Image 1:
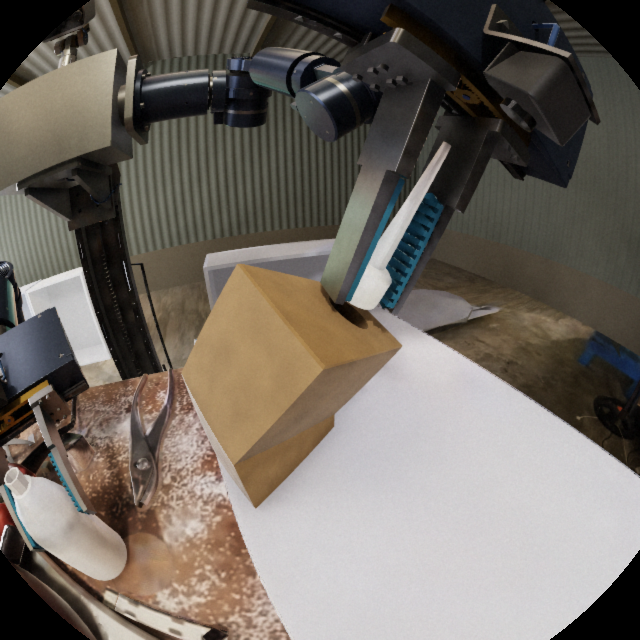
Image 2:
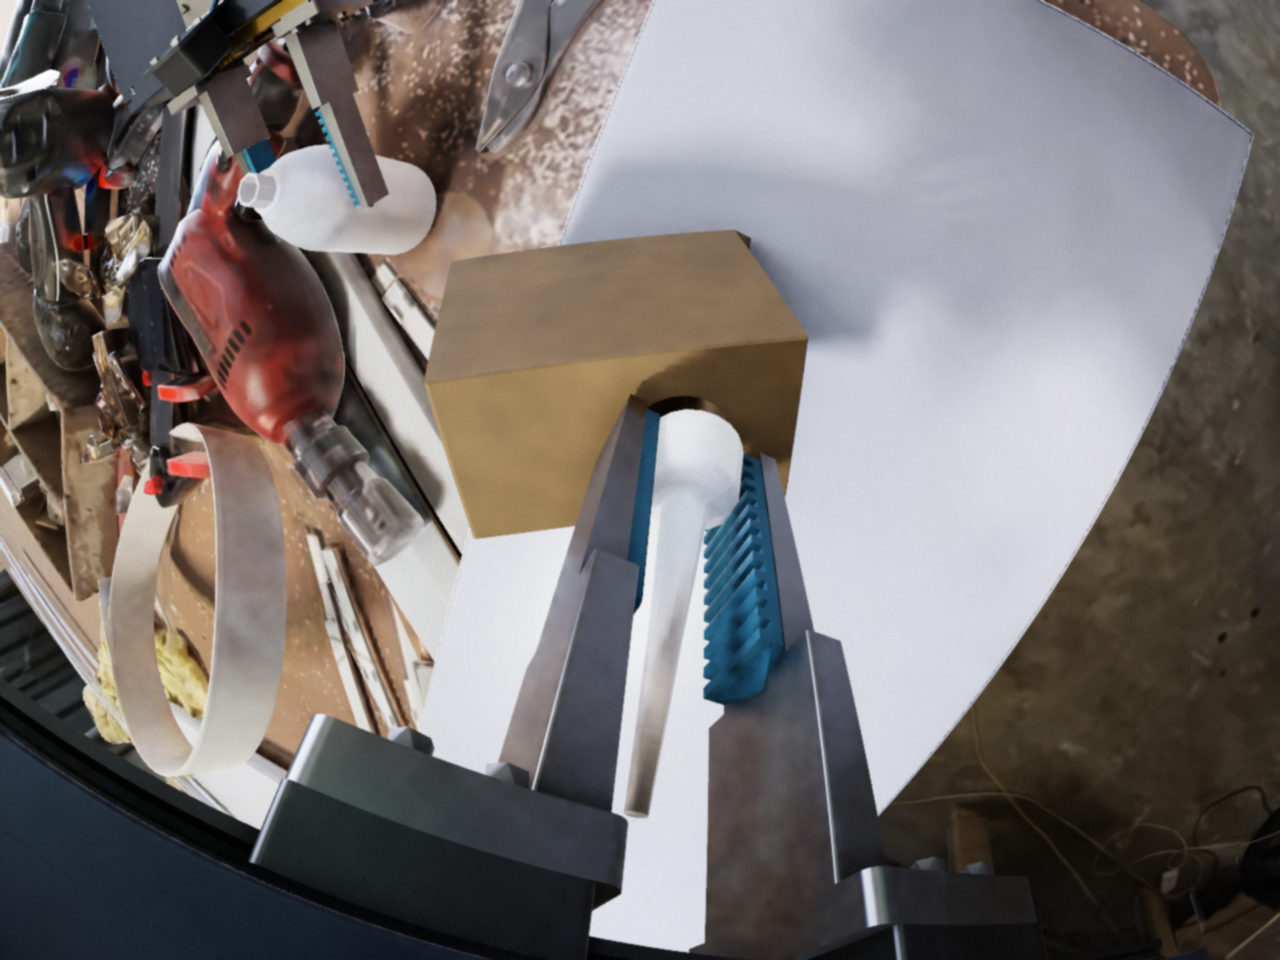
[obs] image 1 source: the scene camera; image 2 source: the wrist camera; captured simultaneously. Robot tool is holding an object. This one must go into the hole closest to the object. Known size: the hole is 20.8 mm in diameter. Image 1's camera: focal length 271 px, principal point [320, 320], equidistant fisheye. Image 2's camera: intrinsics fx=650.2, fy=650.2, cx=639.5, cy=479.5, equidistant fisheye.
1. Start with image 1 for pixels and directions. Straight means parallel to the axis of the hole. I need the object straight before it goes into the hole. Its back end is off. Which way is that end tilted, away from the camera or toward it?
Toward the camera.
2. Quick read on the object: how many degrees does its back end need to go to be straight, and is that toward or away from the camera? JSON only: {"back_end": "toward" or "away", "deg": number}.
{"back_end": "away", "deg": 16}
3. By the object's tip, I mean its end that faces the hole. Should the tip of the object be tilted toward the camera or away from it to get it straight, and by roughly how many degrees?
Toward the camera, 16°
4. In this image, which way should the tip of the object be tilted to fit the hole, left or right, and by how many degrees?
Left, 6 degrees
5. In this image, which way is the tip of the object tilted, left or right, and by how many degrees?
Right, 6 degrees
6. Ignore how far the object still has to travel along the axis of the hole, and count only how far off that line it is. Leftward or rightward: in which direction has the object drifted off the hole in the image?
Leftward
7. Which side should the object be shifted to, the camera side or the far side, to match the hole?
The camera side, 2.8 mm.
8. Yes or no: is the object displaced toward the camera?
No
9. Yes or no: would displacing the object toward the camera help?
Yes
